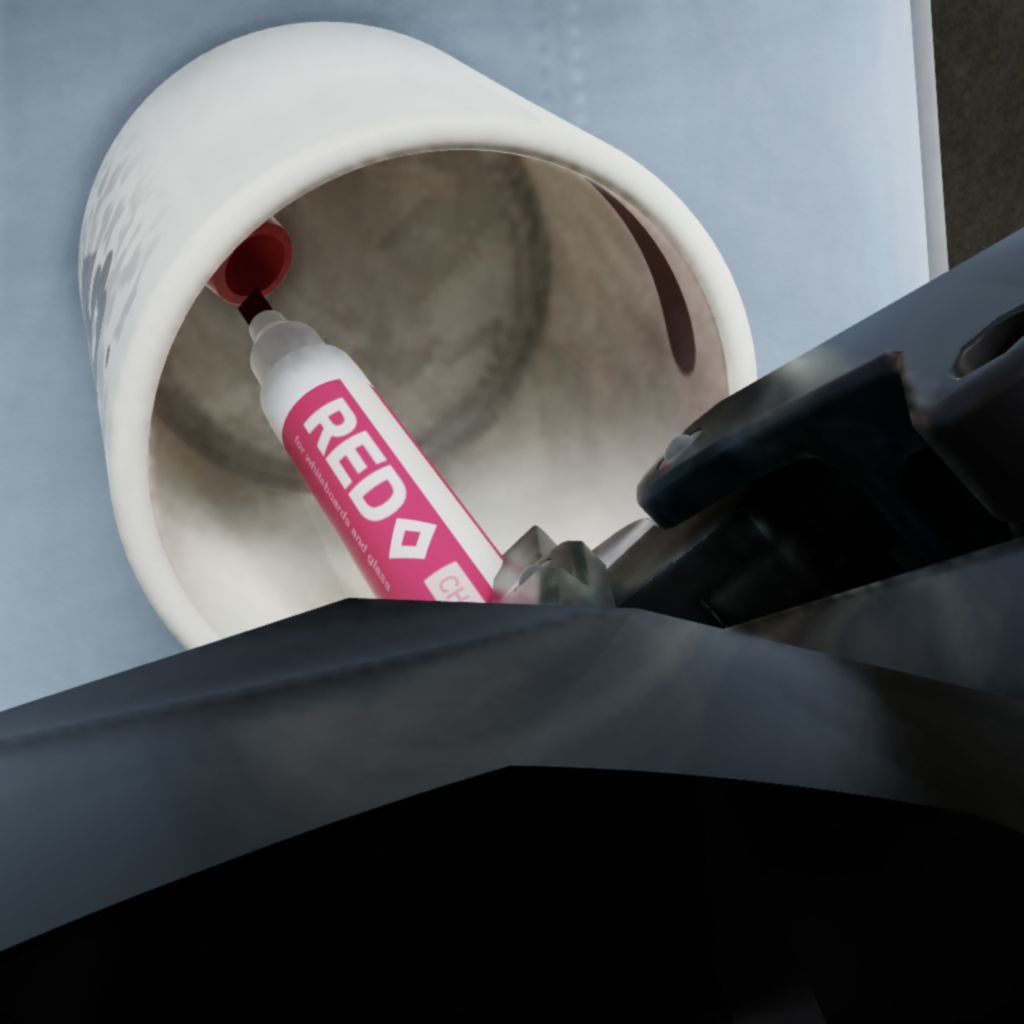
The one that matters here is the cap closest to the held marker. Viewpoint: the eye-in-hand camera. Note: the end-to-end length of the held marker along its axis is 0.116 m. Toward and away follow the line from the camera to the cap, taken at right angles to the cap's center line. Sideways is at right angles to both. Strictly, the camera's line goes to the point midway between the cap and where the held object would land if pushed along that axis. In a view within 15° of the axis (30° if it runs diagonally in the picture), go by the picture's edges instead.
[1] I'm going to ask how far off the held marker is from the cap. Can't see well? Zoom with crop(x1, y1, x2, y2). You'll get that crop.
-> crop(130, 130, 480, 480)
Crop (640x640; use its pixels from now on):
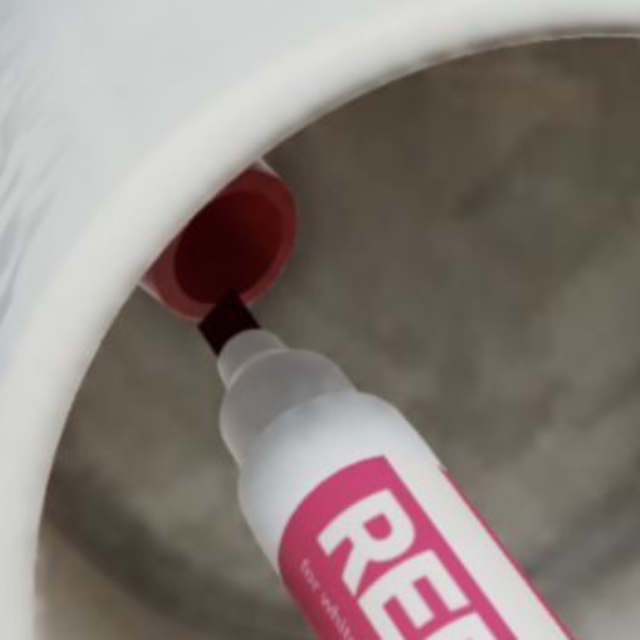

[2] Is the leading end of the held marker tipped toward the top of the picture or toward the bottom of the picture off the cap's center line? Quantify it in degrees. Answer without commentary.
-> 8° up

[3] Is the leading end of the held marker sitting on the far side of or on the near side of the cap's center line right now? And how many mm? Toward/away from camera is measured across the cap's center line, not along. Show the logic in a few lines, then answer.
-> Leading end at [225, 310], cap at [229, 247]
Gap along the axis ≈ 11.1 mm
Pushed straight in, it lands at [156, 246]
Its miss has a component of 54.2 px to the near side
Scale that way ≈ 7.6 px/mm
Offset = 54.2 / 7.6 = 7.1 mm
So: 7.1 mm to the near side

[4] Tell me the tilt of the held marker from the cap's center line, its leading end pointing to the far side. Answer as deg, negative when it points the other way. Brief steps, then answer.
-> Leading end at [225, 310]
30 mm back along its center line: [357, 502]
If it were straight, that would be at [427, 497]
The difference has a component of 40.1 px to the near side
At about 7.03 px/mm, that's 40.1 / 7.03 = 5.7 mm
Its back end leans asin(5.7 / 30) = 11° that way, so its leading end points to the far side
So: 11
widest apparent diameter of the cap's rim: 128 px
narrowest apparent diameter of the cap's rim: 90 px
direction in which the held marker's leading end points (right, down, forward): [-0.49, -0.63, 0.60]
